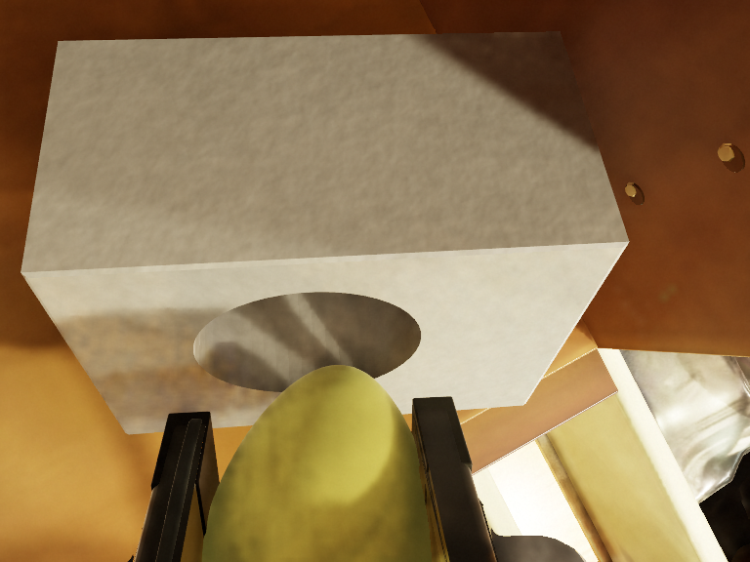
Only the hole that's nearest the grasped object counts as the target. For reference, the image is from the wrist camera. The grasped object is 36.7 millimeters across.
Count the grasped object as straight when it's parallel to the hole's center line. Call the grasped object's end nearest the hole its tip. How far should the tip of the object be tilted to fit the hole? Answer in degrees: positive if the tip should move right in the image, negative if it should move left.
-11°
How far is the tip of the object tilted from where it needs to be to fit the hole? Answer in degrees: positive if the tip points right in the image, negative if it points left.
+11°
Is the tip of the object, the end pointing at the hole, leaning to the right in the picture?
Yes
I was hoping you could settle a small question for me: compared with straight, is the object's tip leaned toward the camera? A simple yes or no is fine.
No
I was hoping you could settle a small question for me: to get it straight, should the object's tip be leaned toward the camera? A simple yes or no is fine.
Yes
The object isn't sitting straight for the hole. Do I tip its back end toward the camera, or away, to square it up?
Away
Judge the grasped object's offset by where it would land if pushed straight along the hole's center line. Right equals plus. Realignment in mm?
-5.8 mm
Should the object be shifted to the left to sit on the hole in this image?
Yes
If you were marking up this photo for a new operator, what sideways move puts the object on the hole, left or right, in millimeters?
Left, 5.8 mm
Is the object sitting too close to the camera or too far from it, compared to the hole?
Too far
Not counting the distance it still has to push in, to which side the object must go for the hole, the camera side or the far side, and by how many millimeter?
To the camera side, 9.1 mm.
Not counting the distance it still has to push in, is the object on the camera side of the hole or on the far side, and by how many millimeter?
On the far side, 9.1 mm.
